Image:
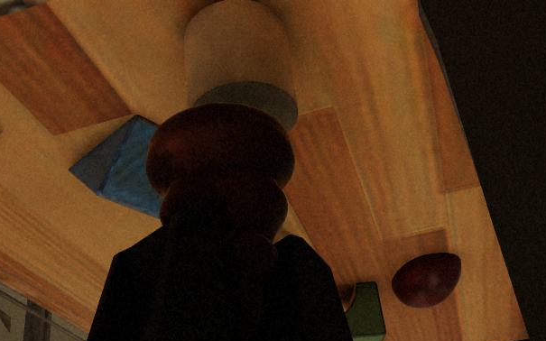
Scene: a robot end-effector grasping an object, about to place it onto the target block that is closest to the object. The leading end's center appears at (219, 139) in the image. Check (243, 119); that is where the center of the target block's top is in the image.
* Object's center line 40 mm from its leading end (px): (230, 300)
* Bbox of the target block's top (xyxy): [187, 82, 298, 152]
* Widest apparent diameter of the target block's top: 111 px
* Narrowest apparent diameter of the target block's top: 69 px
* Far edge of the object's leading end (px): (223, 175)
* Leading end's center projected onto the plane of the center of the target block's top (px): (215, 94)
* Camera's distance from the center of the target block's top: 17.1 cm
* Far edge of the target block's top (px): (245, 152)
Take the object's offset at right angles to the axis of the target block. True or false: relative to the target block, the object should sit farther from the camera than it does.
True
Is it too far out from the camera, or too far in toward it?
Too far in toward the camera, 11 mm.
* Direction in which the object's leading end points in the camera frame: [-0.10, -0.83, 0.54]
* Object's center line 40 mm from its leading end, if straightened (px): (231, 300)
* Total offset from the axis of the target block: 0.013 m
